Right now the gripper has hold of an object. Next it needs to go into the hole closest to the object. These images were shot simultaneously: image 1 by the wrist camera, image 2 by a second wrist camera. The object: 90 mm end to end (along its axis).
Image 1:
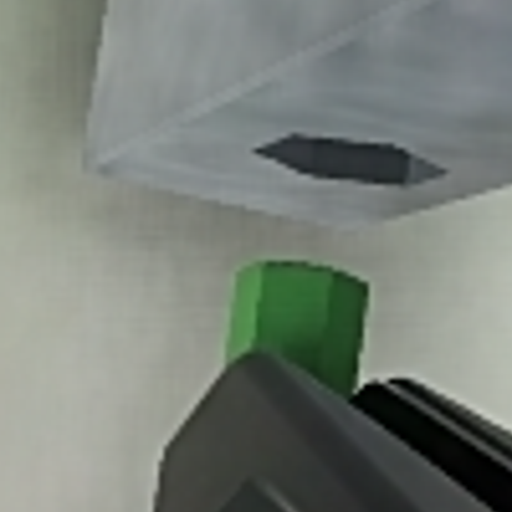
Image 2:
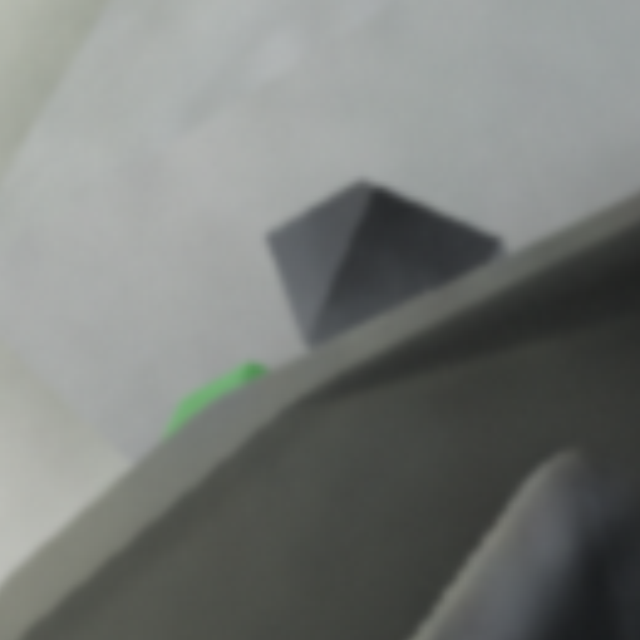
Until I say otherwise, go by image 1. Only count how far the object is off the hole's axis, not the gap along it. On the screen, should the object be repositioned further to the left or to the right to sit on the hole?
It should be repositioned further to the right.
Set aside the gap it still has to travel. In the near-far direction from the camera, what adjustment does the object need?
Move it nearer the camera.
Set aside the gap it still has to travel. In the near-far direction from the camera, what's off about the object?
It's too far from the camera.
